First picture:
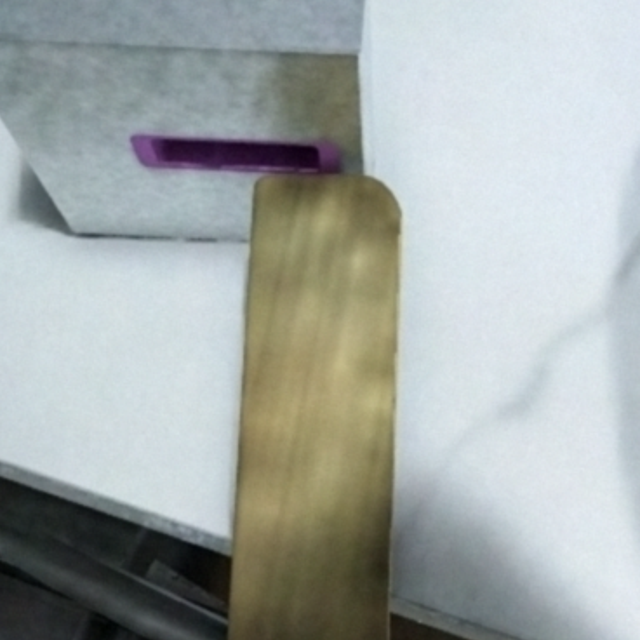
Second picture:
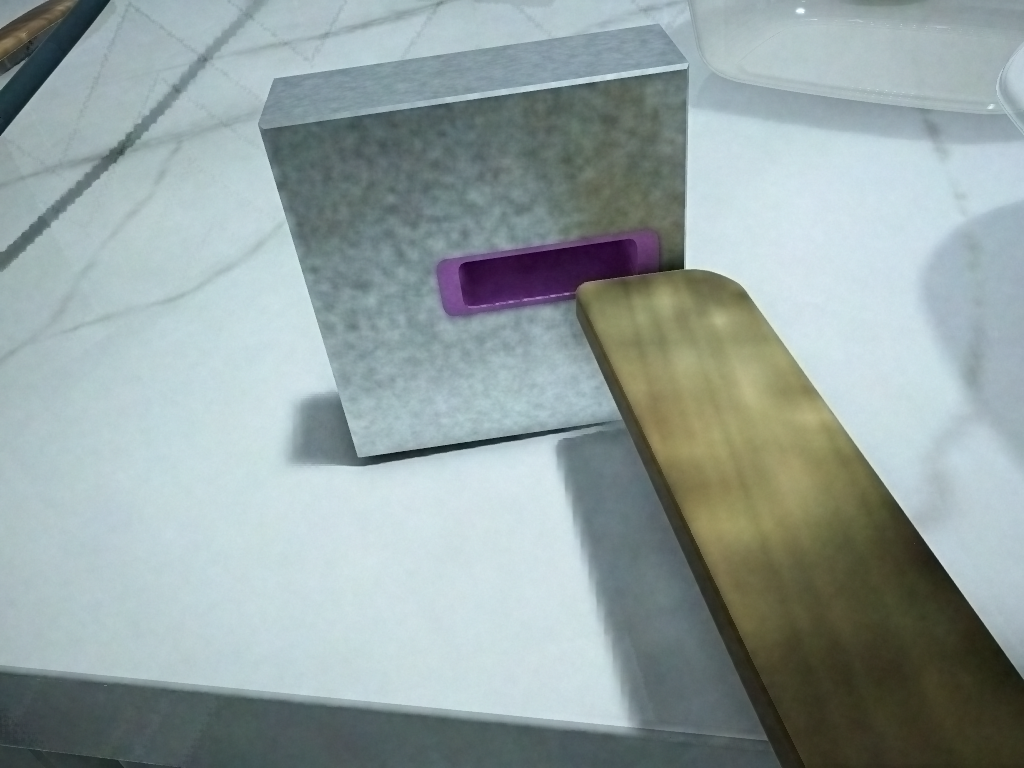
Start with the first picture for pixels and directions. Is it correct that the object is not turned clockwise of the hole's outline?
No

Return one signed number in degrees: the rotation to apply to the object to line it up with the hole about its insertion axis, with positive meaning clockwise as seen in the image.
-4

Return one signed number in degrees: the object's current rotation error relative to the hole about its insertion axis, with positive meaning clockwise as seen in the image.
4

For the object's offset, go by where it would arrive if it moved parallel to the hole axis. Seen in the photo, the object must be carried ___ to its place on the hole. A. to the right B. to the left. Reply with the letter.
B

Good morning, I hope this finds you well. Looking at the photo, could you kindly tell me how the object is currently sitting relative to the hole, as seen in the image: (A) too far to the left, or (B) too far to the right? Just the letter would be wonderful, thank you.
B

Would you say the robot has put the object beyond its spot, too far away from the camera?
Yes

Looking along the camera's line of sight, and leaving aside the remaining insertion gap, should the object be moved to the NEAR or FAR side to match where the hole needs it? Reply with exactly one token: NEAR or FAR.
NEAR

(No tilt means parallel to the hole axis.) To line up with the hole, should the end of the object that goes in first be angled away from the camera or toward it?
toward
